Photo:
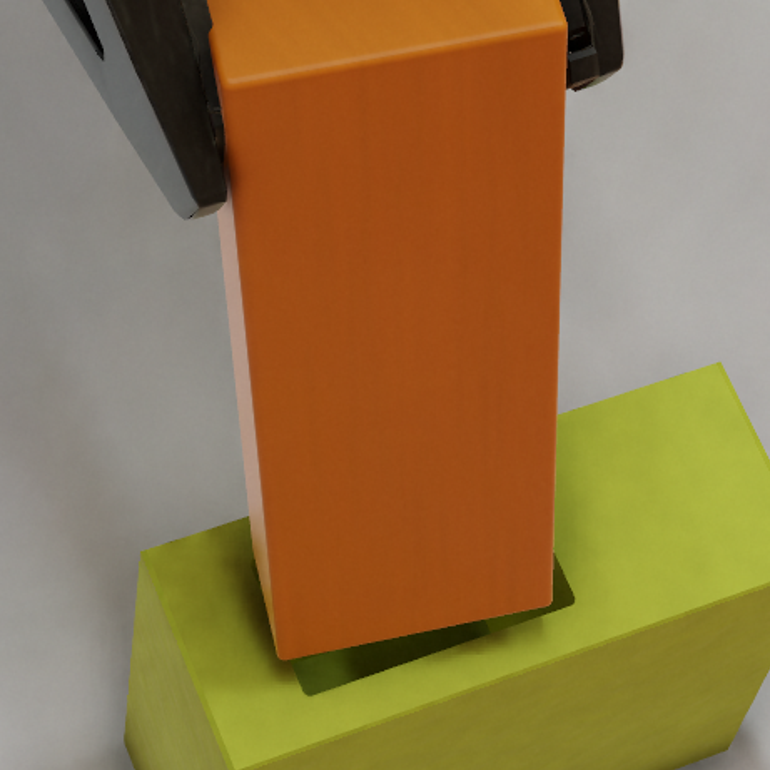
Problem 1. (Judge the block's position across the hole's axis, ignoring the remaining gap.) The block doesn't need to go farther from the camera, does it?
Yes, it does.

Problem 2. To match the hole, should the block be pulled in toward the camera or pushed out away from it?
Pushed out

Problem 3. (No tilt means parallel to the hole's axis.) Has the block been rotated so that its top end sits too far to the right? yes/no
no

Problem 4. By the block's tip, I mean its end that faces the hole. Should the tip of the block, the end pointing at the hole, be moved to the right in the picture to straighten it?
No

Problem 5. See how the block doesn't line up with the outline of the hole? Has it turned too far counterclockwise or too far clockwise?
clockwise

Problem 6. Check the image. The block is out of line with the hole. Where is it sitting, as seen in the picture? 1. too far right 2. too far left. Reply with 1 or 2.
2

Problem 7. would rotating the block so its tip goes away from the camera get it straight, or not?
yes

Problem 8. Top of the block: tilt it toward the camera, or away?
Toward

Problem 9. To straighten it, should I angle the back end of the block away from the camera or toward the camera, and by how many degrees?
Toward the camera, 6.5 degrees
